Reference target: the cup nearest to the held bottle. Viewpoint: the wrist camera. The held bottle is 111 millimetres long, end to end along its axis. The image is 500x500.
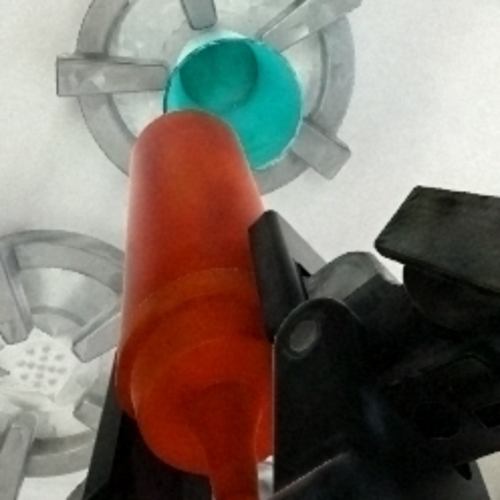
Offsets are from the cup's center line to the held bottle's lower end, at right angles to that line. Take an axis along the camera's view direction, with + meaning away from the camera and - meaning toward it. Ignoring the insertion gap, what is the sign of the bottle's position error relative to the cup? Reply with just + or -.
+
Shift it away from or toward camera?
Toward
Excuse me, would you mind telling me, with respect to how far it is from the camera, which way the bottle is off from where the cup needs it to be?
Too far from the camera
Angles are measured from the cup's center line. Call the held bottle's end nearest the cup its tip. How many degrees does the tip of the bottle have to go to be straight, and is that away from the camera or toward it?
3.8°, away from the camera
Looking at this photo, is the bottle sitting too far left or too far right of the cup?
It's sitting too far left.
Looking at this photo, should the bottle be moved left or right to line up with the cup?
It should be moved right.
